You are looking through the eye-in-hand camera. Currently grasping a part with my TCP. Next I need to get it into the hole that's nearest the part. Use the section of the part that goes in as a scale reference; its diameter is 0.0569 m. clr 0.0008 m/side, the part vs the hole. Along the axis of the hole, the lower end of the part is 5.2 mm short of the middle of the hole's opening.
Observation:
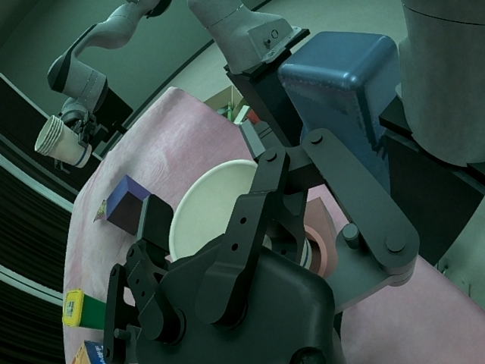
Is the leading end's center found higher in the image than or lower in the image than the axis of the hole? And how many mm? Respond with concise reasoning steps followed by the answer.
Leading end at (281, 258), hole at (286, 261)
Gap along the axis ≈ 5.2 mm
Pushed straight in, it lands at (283, 260)
Its miss has a component of 1.2 px toward the top of the picture
Scale that way ≈ 1.14 px/mm
Offset = 1.2 / 1.14 = 1.1 mm
Final answer: 1.1 mm higher
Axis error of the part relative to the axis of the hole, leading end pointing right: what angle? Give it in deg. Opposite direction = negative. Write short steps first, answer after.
Leading end at (281, 258)
50 mm back along its center line: (247, 237)
If it were straight, that would be at (249, 238)
The difference has a component of 1.8 px left
At about 1.4 px/mm, that's 1.8 / 1.4 = 1.3 mm
Its tail end leans asin(1.3 / 50) = 1° that way, so its leading end points right
Final answer: 1
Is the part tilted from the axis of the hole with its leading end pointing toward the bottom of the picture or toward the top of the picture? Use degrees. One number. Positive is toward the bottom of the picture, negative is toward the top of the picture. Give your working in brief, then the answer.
Leading end at (281, 258)
50 mm back along its center line: (247, 237)
If it were straight, that would be at (249, 238)
The difference has a component of 0.8 px toward the top of the picture
At about 1.43 px/mm, that's 0.8 / 1.43 = 0.6 mm
Its tail end leans asin(0.6 / 50) = 1° that way, so its leading end points toward the bottom of the picture
Final answer: 1
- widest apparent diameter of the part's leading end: 64 px
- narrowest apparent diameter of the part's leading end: 55 px
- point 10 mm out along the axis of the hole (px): (281, 257)
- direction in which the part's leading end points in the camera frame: [0.55, 0.52, 0.65]
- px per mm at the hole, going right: 1.2
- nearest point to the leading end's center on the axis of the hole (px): (284, 259)
